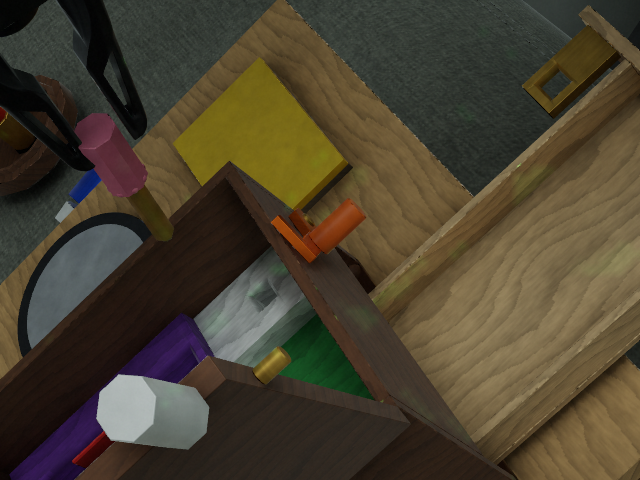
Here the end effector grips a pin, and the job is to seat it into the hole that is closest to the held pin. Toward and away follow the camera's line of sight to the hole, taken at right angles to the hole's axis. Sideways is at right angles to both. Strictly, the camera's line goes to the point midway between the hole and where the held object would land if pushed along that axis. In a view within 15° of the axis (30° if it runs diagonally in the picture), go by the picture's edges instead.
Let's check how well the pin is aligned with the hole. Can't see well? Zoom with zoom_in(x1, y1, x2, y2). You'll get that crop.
zoom_in(60, 60, 380, 380)
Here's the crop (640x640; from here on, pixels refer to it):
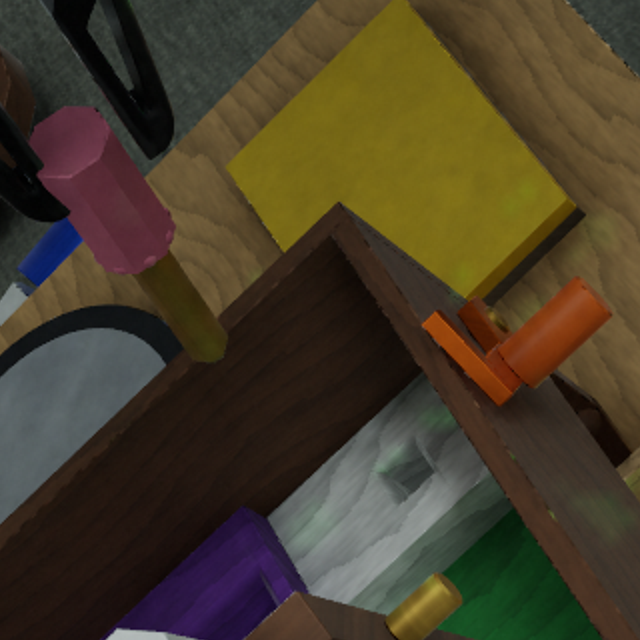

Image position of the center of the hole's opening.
[405, 470]

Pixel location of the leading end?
[214, 353]

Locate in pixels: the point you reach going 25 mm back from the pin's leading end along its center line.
[147, 257]

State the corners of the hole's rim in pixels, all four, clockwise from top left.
[375, 470], [413, 435], [435, 469], [397, 504]

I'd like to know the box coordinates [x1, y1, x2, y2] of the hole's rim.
[375, 435, 435, 504]

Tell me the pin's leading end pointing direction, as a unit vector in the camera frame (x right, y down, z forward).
[0.27, 0.51, 0.81]

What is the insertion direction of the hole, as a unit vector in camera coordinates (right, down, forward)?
[0.53, 0.41, 0.74]

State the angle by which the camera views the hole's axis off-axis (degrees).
43

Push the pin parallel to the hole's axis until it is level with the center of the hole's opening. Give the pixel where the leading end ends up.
[422, 492]

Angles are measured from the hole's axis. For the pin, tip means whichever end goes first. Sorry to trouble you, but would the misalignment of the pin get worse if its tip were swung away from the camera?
Yes

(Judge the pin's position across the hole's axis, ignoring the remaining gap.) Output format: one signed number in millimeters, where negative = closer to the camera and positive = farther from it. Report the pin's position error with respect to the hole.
-5.7

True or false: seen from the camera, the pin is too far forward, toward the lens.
True

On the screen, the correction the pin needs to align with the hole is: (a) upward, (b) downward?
(a) upward

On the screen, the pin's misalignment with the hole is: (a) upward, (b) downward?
(b) downward

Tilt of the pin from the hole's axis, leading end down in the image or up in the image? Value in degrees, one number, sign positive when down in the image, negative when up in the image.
13

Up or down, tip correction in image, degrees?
Up 13°
